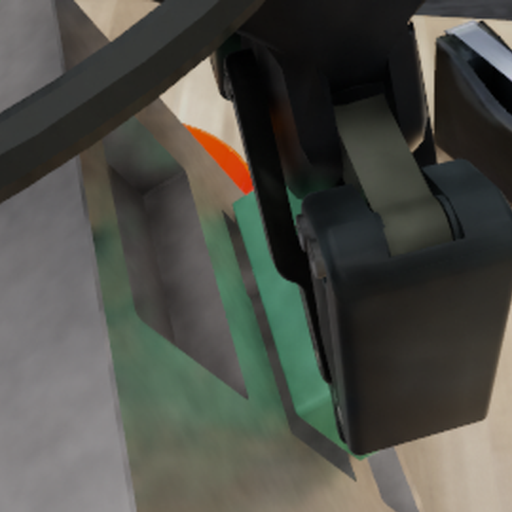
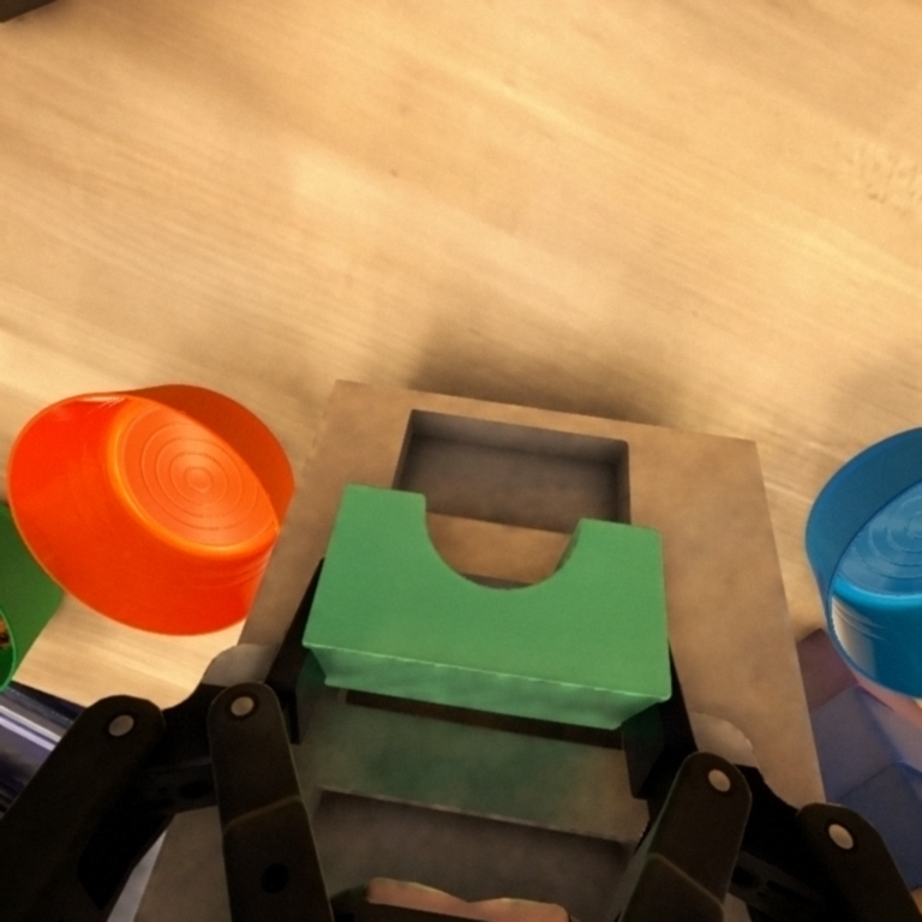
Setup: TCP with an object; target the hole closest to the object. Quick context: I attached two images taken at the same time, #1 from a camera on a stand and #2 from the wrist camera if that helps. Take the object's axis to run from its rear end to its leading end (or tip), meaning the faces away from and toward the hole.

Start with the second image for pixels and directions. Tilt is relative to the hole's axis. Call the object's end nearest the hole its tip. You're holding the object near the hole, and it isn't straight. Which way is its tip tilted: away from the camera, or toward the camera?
away

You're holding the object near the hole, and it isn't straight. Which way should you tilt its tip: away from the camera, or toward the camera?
toward

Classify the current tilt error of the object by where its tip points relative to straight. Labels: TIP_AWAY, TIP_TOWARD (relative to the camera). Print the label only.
TIP_AWAY

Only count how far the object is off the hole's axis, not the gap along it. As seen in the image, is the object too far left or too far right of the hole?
Too far left

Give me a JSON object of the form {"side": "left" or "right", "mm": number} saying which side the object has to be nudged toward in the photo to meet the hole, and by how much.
{"side": "right", "mm": 5.1}

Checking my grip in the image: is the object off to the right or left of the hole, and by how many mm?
Left, 5.1 mm

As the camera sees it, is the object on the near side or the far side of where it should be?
the far side

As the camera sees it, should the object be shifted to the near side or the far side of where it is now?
the near side

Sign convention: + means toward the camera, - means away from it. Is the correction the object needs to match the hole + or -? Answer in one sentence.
The correction is +.
